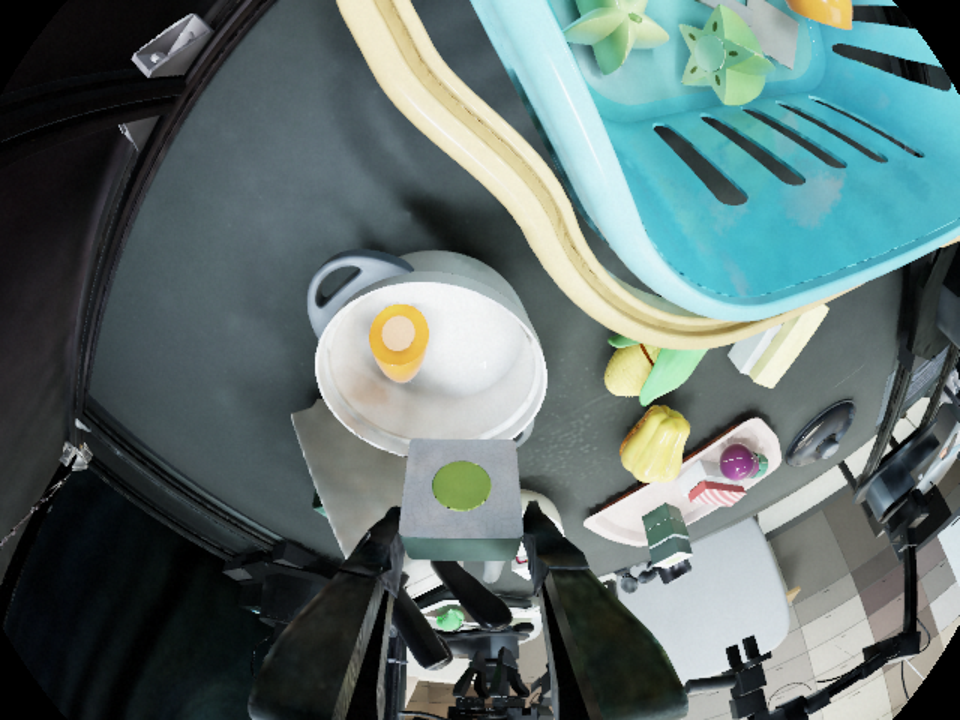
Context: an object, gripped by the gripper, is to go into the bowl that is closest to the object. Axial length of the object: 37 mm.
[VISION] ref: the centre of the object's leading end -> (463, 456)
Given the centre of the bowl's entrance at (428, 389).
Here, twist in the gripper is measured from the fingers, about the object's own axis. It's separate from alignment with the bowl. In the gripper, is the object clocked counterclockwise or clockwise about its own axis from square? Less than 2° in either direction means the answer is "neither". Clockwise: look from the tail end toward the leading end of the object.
neither
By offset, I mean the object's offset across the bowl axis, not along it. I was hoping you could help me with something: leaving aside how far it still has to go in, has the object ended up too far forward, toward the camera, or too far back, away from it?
forward
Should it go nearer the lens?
No
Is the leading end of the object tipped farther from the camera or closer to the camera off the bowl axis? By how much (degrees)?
2° closer
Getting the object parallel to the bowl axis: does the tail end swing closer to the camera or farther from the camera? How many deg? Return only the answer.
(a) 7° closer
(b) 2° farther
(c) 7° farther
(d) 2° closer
d
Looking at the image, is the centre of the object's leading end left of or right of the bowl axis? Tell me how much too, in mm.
16.5 mm right
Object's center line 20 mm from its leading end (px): (462, 504)
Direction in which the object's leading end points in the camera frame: [-0.01, -0.65, 0.76]
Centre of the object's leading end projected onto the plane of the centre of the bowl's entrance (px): (465, 366)
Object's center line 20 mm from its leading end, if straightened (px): (461, 503)
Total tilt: 2°
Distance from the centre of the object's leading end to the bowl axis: 23.2 mm
